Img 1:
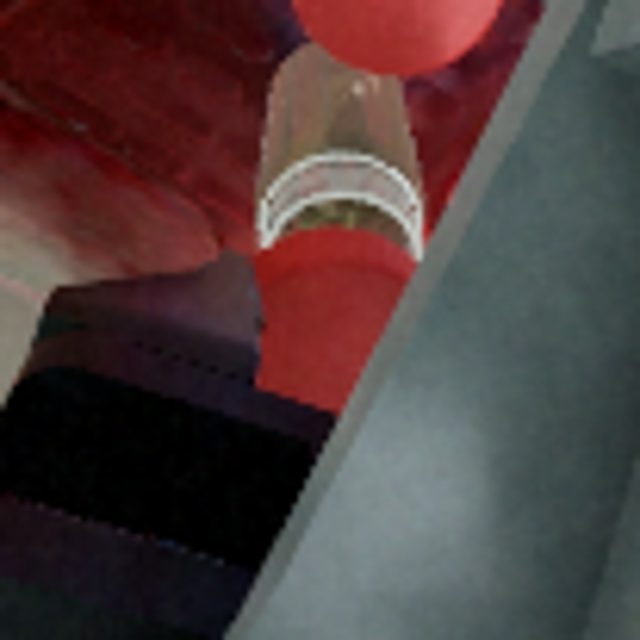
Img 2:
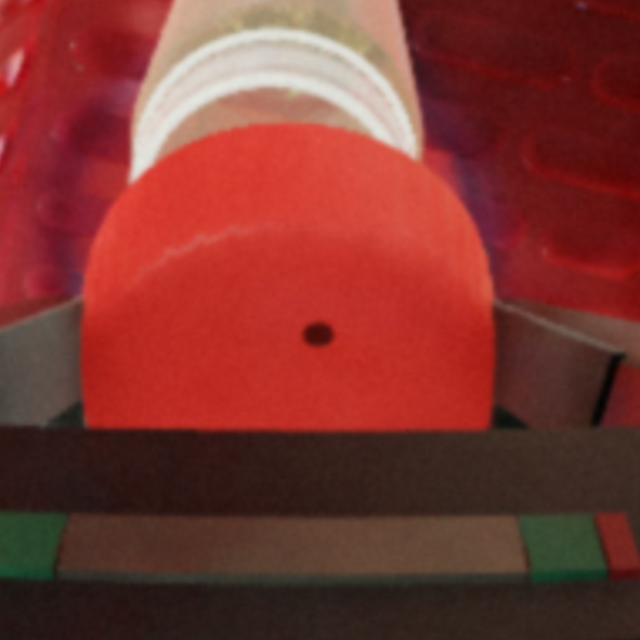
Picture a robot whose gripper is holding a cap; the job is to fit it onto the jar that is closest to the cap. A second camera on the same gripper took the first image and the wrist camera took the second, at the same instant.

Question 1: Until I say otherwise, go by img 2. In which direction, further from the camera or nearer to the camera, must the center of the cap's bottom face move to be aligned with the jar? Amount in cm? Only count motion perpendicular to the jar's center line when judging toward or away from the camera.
0.0 cm
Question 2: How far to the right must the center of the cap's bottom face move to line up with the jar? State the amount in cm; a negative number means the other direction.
-0.3
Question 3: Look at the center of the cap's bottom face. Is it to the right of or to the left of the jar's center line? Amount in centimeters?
0.3 cm right
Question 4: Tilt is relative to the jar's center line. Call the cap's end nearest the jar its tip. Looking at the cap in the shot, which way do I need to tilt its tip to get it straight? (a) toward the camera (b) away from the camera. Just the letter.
b
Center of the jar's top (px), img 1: (342, 264)
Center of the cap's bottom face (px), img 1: (331, 336)
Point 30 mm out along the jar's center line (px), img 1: (345, 350)
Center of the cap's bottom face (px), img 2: (288, 296)
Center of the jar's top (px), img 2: (271, 210)
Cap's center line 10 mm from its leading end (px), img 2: (287, 354)
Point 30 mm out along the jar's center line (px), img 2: (262, 312)
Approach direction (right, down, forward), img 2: [0.06, -0.27, 0.96]
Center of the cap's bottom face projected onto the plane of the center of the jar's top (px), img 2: (292, 207)
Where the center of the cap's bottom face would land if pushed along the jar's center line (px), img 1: (330, 261)
